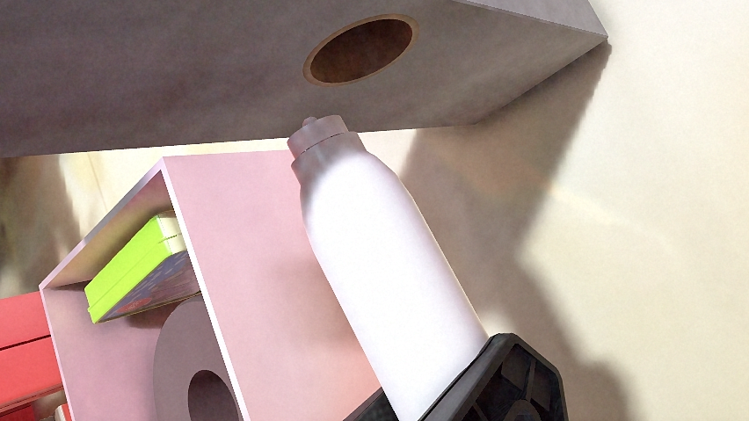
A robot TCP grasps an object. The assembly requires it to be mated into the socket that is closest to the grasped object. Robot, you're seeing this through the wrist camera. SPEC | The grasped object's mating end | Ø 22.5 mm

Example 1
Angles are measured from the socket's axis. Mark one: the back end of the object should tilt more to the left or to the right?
left
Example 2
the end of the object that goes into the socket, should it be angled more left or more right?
right
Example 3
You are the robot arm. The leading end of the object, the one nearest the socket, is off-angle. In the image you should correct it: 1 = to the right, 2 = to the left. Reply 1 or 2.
1
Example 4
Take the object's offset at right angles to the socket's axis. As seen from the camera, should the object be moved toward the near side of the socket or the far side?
near
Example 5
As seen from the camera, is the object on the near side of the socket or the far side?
far
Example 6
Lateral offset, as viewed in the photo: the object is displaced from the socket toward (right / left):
Left
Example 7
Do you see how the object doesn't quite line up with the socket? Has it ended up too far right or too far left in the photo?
It's ended up too far left.
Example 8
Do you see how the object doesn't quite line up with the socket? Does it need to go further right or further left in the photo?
It needs to go further right.
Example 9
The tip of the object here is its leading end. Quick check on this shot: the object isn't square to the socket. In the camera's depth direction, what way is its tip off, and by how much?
Toward the camera, 5°
